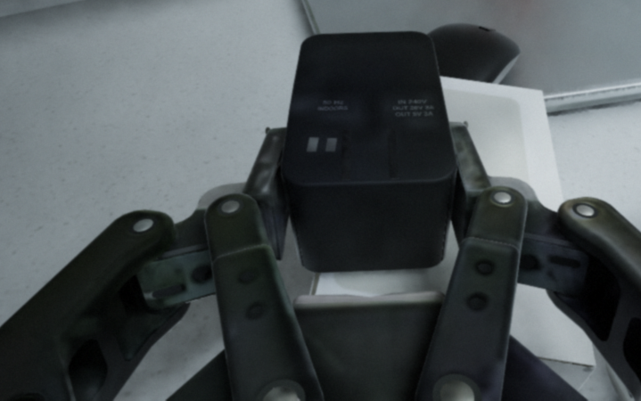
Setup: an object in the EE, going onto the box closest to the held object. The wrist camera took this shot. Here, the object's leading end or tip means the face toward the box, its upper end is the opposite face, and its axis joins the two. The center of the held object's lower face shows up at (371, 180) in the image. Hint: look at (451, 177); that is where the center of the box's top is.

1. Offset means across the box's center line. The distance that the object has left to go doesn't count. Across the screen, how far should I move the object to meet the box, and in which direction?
29.2 mm to the right
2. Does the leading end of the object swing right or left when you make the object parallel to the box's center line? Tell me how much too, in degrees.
Left, 5 degrees
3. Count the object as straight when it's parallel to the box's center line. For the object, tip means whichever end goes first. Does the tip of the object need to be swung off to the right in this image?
No.
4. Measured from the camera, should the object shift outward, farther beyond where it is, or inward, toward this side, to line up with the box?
Outward
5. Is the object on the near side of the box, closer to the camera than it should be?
Yes
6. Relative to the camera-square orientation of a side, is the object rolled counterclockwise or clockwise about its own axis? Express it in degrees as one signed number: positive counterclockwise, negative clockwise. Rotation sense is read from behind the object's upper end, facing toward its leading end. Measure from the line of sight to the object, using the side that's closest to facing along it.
-1
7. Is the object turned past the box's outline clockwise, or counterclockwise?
counterclockwise
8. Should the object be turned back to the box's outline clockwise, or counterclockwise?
clockwise
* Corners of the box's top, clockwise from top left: (366, 65), (543, 89), (598, 369), (297, 325)
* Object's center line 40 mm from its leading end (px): (368, 94)
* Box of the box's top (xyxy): [297, 65, 598, 369]
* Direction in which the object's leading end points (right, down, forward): [0.00, 0.76, 0.65]
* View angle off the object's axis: 42 degrees
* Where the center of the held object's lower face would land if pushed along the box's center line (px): (371, 186)
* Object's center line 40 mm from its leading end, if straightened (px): (379, 94)
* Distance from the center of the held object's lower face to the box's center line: 31.4 mm
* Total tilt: 5 degrees
